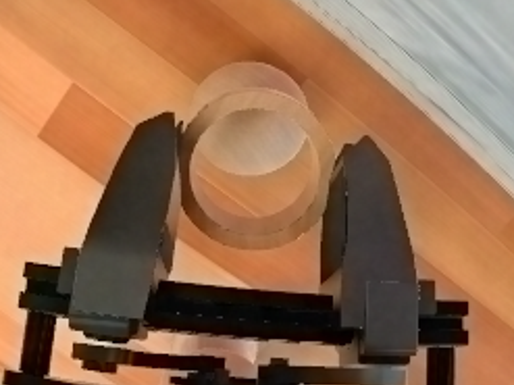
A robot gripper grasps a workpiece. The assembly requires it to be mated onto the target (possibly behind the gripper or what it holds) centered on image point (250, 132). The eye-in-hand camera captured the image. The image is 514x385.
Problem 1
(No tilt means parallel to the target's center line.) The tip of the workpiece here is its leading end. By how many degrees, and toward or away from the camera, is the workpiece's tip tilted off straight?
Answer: 6.8 degrees, away from the camera.
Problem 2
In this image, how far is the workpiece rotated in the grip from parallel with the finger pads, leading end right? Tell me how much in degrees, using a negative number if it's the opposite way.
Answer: -0.1
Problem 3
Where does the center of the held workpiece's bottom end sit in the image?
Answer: (253, 161)
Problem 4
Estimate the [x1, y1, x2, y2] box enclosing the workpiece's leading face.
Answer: [179, 86, 327, 232]
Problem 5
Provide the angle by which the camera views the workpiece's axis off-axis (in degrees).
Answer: 11.2
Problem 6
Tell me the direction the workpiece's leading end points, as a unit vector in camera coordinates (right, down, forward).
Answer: [-0.02, -0.18, 0.98]
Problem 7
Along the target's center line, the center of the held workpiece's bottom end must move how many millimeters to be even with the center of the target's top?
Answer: Can't tell exactly at this size: roughly 19 to 38 mm. A closer look would help.
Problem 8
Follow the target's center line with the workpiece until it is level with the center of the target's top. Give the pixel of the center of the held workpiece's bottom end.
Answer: (250, 136)
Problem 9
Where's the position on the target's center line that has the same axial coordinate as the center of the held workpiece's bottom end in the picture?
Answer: (253, 156)
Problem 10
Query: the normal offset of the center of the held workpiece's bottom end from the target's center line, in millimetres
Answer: 1.3
